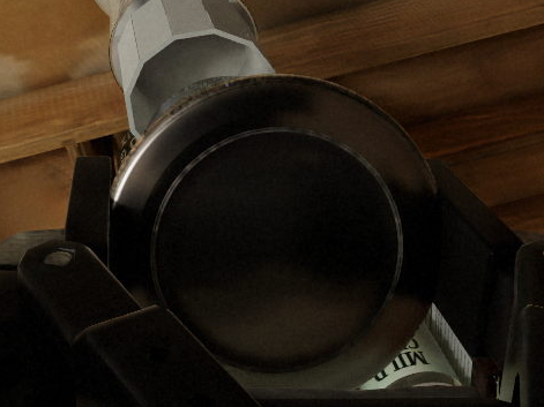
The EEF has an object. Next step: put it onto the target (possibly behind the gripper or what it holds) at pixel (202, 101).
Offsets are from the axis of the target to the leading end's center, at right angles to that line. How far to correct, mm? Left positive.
0.7 mm
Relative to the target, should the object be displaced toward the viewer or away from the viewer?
Toward the viewer
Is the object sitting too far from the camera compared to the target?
Yes
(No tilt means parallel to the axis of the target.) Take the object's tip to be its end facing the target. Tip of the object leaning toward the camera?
No
